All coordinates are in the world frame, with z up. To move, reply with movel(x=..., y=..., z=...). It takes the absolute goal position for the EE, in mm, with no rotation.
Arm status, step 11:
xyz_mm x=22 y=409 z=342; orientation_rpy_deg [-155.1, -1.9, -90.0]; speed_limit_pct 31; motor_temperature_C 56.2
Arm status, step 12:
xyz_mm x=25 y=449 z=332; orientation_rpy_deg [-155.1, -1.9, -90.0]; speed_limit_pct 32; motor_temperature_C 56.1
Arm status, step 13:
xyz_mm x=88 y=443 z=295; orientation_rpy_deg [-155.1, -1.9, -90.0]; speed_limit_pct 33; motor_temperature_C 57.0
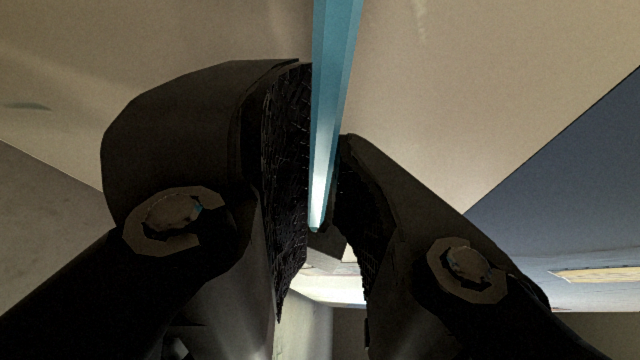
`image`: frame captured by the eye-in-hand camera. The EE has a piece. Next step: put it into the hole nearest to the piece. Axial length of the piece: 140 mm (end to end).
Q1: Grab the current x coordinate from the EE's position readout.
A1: 88 mm

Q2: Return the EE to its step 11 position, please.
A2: movel(x=22, y=409, z=342)
